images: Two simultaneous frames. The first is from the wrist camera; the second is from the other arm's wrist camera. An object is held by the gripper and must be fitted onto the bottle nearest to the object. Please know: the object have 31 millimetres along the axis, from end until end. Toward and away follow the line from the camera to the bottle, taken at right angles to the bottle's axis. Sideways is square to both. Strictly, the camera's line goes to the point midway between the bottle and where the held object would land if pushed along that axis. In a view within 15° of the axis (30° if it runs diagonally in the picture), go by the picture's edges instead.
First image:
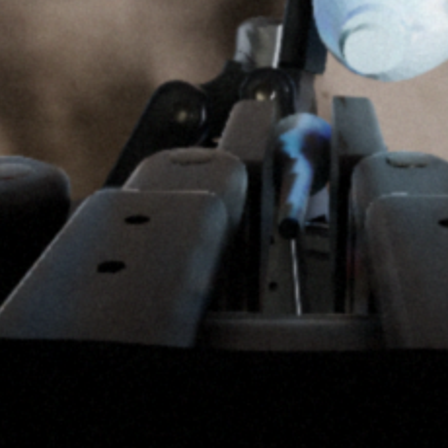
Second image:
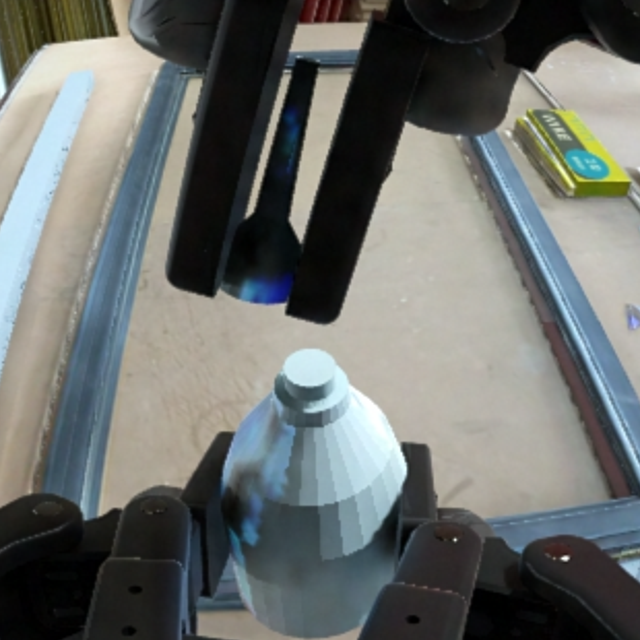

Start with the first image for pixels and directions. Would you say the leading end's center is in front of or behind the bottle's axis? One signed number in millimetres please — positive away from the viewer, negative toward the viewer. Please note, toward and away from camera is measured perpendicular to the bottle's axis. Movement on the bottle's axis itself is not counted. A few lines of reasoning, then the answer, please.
The first image: leading end at (301,152), bottle at (367,52)
The second image: leading end at (257,280), bottle at (309,367)
Let g be the gap along the axis, d the offset away from the first image's camera, and s the offset to the right in the first image
s ≈ -1.9 mm
In the first image it looks 19.5 mm out along the axis: 0.43 g + 0.9 d + 0.01 s = 19.5
In the second image it looks 12.2 mm out along the axis: 0.69 g - 0.61 d - 0.39 s = 12.2
Solving: g = 25.2 mm, d = 9.7 mm
So: 9.7

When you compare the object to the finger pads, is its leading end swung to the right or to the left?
right

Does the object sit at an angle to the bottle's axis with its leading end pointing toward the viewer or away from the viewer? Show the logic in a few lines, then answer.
If it were straight, the object would be seen about 33° from end-on
It's seen about 17° from end-on
Its back end leans 33 - 17 = 16° toward the viewer, so its leading end points away from the viewer
So: away

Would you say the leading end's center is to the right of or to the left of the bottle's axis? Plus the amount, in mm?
left, 1.9 mm

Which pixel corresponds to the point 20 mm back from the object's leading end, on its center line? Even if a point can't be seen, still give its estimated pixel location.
(293,193)

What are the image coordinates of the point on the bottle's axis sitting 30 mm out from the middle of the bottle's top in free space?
(328,126)

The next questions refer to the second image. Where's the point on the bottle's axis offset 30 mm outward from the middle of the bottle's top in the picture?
(305,219)

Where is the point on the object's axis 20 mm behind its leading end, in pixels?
(286,143)

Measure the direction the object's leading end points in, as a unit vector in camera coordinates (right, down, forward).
[-0.27, 0.85, 0.45]

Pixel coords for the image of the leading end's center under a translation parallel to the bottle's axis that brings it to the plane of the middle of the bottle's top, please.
(269,400)

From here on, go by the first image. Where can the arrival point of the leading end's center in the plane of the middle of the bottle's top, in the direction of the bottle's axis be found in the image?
(336,87)

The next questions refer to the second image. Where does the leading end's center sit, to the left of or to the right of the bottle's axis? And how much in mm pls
left, 7.1 mm

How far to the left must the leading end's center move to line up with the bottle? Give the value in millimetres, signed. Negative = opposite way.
-7.1
